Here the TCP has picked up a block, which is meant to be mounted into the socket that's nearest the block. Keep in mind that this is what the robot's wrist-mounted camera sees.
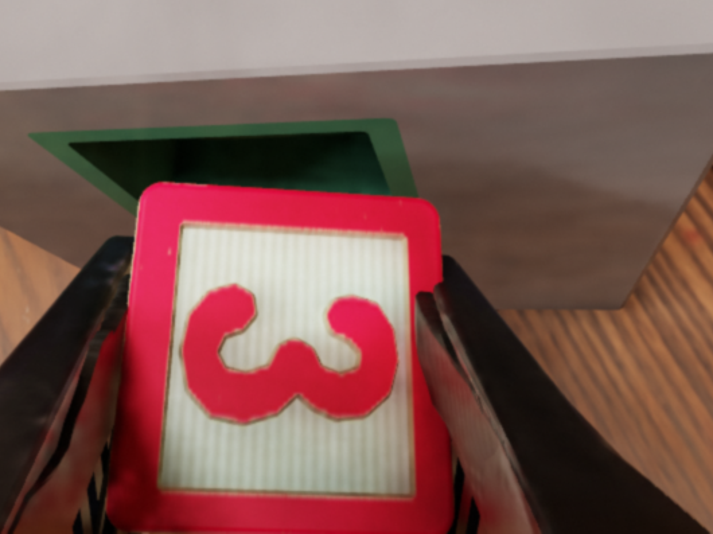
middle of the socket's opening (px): [251, 186]
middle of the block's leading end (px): [276, 226]
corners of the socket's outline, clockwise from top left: [64, 142], [367, 131], [402, 221], [169, 225]
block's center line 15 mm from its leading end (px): [271, 367]
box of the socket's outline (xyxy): [64, 131, 402, 225]
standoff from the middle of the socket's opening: 8.0 mm
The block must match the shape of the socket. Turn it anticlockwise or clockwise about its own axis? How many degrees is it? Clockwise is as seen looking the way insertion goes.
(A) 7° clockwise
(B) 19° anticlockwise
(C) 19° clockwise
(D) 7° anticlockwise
B
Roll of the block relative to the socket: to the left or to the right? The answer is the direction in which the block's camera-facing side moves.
right
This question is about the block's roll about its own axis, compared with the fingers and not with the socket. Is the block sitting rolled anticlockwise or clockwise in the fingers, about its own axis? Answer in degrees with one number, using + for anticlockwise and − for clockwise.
-6
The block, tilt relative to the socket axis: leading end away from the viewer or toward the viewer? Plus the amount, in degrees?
1° toward
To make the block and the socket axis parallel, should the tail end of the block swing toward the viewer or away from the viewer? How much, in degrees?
1° toward
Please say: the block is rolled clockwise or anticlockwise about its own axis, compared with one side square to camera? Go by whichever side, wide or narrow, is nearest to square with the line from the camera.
clockwise
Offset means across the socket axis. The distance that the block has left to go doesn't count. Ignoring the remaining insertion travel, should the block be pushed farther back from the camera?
Yes.
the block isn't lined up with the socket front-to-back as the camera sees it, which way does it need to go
back, away from the camera
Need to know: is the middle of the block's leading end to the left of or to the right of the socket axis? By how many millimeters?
3.4 mm right
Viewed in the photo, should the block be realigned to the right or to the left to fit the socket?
Left
